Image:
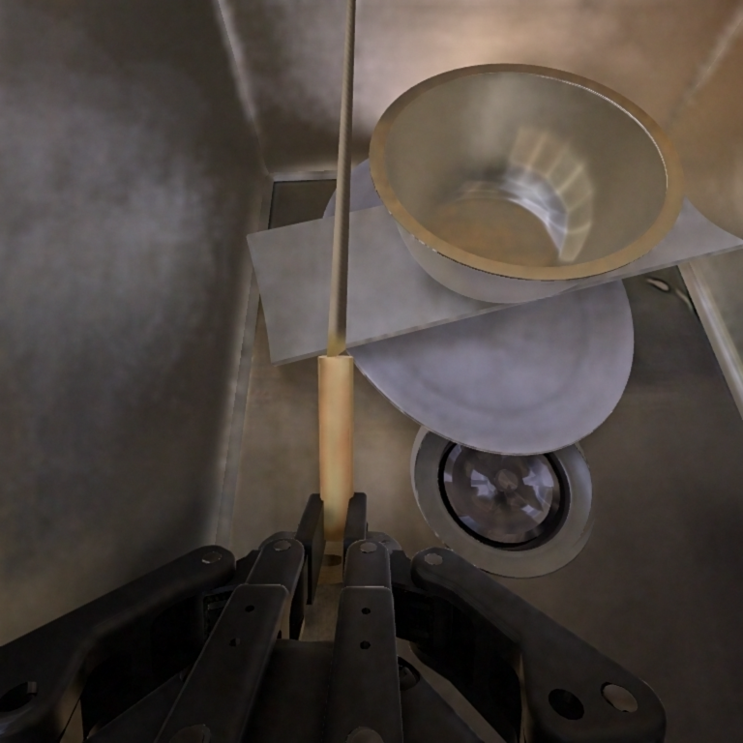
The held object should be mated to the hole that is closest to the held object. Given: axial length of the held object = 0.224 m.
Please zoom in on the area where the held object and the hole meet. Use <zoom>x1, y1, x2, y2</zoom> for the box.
<zoom>250, 410, 440, 600</zoom>
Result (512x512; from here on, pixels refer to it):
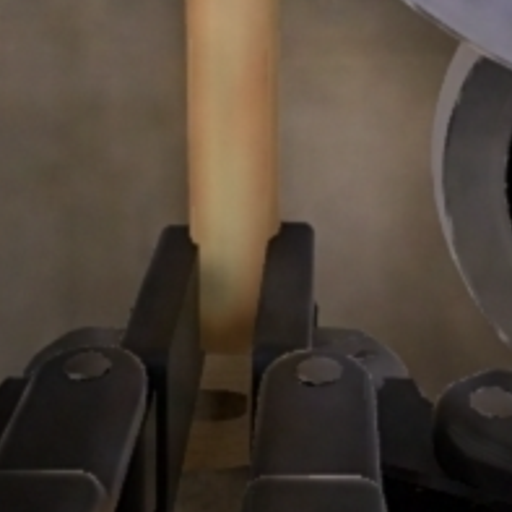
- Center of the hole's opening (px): (199, 404)
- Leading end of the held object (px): (235, 334)
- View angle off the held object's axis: 59 deg
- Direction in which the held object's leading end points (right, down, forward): [-0.03, 0.99, 0.15]
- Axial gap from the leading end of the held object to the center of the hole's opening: 10.8 mm
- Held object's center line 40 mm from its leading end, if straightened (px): (238, 59)
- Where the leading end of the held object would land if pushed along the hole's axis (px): (235, 411)
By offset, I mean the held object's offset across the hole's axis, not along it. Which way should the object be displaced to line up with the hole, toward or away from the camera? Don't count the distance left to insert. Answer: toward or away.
away
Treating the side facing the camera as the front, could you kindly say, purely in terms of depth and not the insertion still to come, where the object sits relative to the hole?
In front of it
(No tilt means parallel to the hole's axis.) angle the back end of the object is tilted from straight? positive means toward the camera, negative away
+14°
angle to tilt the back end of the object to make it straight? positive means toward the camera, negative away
-14°
